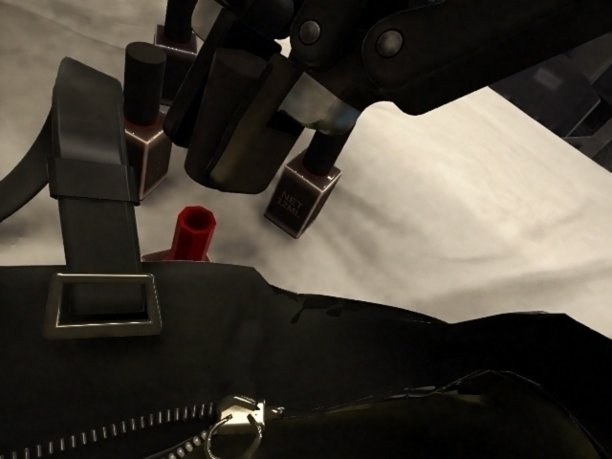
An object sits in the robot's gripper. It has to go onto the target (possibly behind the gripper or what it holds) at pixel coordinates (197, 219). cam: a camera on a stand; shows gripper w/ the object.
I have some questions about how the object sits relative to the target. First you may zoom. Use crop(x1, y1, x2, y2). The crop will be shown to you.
crop(70, 20, 330, 280)
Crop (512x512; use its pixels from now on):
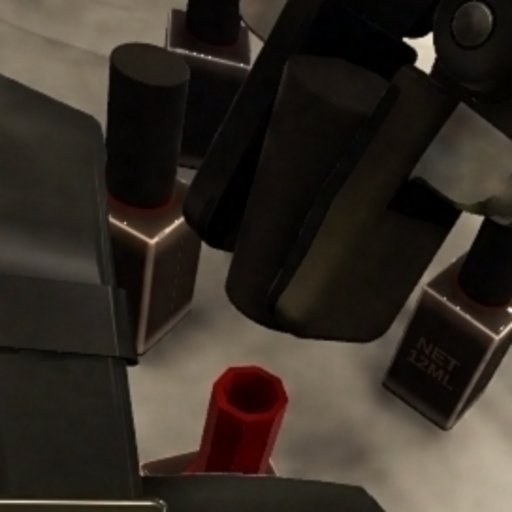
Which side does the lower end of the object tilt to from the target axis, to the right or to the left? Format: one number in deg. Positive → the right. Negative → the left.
-2
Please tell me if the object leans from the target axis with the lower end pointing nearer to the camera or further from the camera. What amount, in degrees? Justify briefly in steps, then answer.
If it were straight, the object would be seen about 47° from end-on
It's seen about 57° from end-on
Its top leans 57 - 47 = 10° further from the camera, so its lower end points nearer to the camera
Answer: nearer, 10°
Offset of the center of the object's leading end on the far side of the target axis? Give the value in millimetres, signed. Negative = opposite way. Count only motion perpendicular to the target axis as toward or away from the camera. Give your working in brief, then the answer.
Lower end at [280, 300], target at [251, 392]
Gap along the axis ≈ 22.7 mm
Pushed straight on, it lands at [254, 394]
Its miss has a component of 0.9 px nearer to the camera
Scale that way ≈ 4.42 px/mm
Offset = 0.9 / 4.42 = 0.2 mm
Answer: -0.2
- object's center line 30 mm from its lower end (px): [340, 118]
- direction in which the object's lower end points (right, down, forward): [-0.39, 0.72, 0.57]
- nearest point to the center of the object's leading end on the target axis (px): [276, 298]
